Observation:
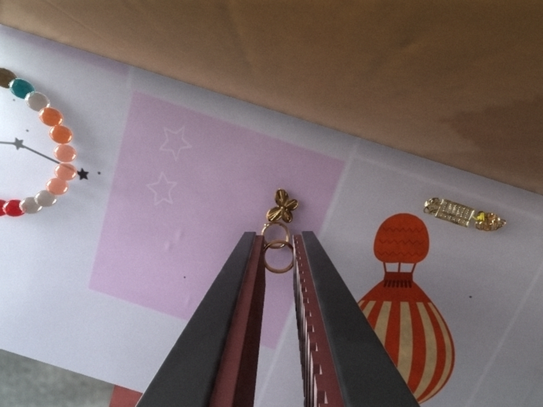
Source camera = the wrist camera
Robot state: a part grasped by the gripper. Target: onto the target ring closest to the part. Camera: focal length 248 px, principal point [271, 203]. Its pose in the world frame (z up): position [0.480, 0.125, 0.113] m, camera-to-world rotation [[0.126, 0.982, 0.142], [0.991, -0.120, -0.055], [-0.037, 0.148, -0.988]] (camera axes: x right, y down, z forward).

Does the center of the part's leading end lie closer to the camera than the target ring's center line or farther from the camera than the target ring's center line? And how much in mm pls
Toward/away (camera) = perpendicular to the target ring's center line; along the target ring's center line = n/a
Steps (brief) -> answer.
Leading end at [279, 255], target ring at [274, 235]
Gap along the axis ≈ 19.0 mm
Pushed straight on, it lands at [279, 239]
Its miss has a component of 4.1 px farther from the camera
Scale that way ≈ 2.18 px/mm
Offset = 4.1 / 2.18 = 1.9 mm
Answer: Farther, 1.9 mm
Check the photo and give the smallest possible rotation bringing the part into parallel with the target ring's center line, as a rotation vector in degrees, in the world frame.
[0, 0, 0]
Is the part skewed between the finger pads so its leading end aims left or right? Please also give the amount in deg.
Hard to tell from this view: probably between 15° left and 21° right. A closer look or another angle would help.
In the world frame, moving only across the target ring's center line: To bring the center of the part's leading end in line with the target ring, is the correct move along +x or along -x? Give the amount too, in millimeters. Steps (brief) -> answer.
Move right ≈ -2.4 mm, along [0.17, 0.99, 0.00]
Move farther from the camera ≈ -1.9 mm, along [0.99, -0.17, 0.00]
x: -2.4 × 0.17 + -1.9 × 0.99 = -2.3 mm
Answer: -x, 2.3 mm
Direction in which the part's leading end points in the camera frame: [0.03, -0.15, 0.99]
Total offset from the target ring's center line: 3.1 mm
